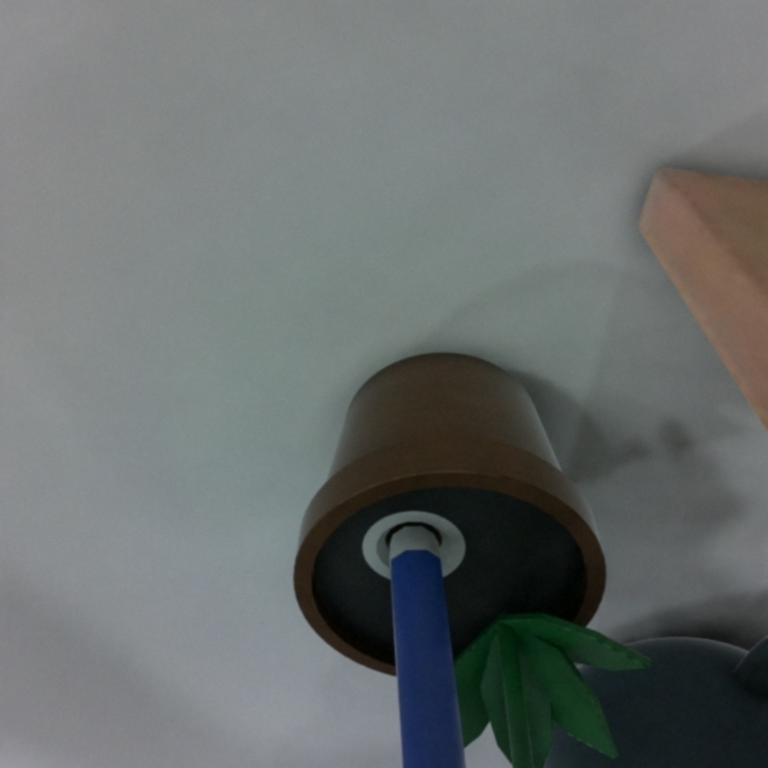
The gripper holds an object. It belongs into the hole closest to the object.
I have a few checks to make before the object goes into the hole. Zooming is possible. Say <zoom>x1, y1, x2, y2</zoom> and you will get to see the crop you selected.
<zoom>310, 450, 570, 710</zoom>
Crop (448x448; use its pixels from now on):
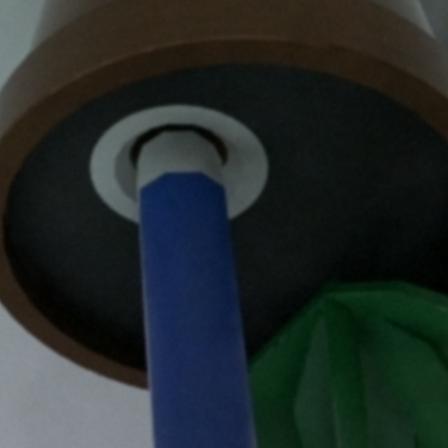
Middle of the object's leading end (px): (177, 153)
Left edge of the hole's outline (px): (118, 170)
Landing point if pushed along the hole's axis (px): (177, 145)
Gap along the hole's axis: 1.4 mm
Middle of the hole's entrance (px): (178, 170)
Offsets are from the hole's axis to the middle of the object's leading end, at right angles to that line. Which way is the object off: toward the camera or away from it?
Toward the camera, 4.4 mm.
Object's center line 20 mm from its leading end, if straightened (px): (177, 286)
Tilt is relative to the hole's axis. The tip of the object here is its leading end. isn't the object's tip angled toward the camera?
yes
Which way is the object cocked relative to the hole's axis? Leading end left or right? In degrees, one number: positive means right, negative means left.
-4
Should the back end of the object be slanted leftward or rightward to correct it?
It should be slanted leftward.
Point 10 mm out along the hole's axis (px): (179, 232)
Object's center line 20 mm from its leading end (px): (190, 293)
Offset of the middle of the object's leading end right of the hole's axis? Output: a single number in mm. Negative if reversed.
-0.2
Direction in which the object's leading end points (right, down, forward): [-0.04, -0.62, 0.78]
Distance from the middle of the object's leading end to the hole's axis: 4.4 mm
